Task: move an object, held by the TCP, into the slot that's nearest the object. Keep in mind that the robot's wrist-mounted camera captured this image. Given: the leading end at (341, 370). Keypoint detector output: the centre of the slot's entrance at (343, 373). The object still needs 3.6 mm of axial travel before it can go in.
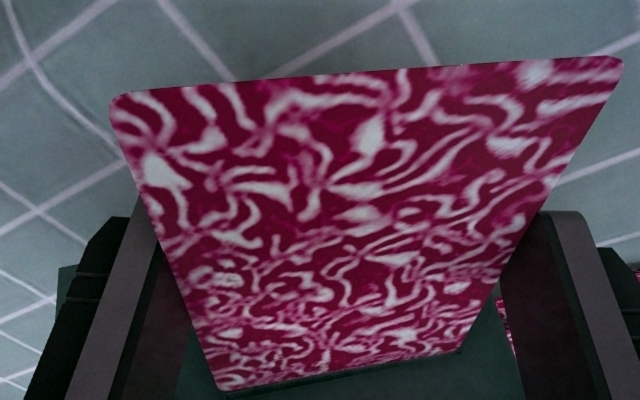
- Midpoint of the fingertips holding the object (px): (356, 238)
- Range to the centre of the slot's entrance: 13.2 cm
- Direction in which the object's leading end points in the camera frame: [-0.01, 0.62, 0.79]
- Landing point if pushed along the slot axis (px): (341, 373)
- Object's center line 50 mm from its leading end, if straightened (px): (328, 304)

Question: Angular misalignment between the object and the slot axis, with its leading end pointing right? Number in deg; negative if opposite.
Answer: -5

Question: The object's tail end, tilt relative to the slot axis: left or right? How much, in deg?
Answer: Right, 5°

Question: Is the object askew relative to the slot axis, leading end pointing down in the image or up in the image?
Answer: Down

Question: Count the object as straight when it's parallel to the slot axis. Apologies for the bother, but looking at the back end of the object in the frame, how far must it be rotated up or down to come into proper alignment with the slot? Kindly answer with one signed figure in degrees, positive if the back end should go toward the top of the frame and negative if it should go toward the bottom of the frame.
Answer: -9°
